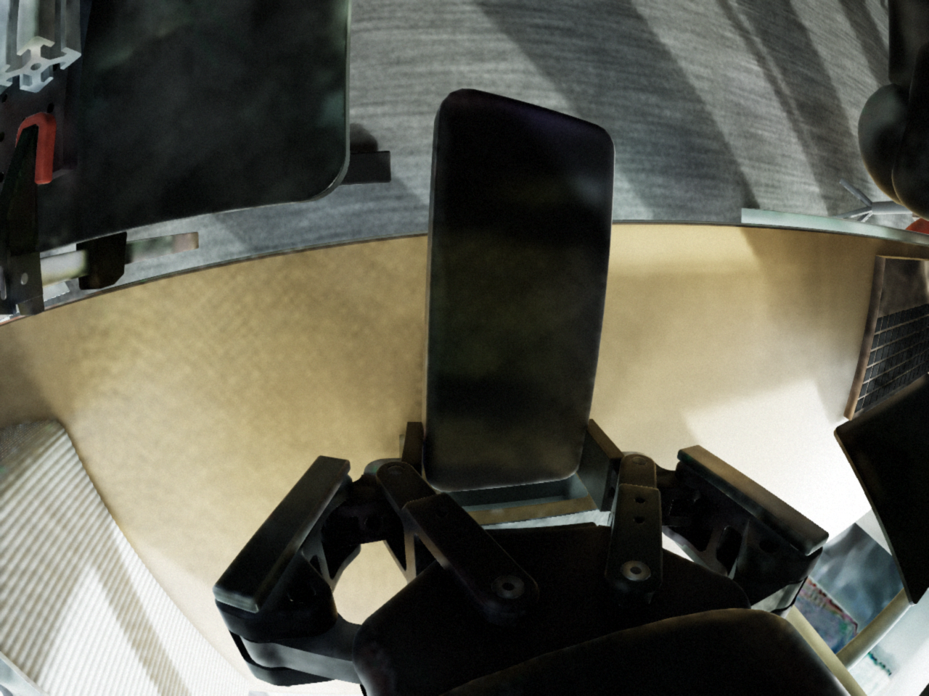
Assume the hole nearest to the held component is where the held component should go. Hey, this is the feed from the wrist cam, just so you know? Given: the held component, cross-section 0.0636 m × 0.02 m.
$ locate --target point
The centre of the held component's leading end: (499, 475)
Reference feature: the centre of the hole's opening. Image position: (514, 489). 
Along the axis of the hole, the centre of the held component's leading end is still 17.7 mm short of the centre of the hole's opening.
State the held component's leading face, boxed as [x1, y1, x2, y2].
[431, 457, 568, 495]
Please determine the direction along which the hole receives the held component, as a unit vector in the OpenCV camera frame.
[-0.01, 0.94, 0.33]
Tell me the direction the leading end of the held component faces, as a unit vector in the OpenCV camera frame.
[-0.04, 0.94, 0.33]
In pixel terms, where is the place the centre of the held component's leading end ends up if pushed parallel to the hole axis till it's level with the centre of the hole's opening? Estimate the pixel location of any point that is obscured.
(497, 506)
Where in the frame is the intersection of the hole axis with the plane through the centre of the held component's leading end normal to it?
(517, 458)
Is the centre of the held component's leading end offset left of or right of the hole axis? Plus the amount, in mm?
left, 7 mm
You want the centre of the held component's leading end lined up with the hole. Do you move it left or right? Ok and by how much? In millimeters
right, 7 mm
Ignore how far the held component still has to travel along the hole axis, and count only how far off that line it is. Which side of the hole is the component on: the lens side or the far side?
the lens side
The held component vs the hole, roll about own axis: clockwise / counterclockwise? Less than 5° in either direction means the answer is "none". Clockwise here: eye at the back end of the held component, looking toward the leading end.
none
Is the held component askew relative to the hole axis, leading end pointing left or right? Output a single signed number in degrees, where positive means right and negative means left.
-1
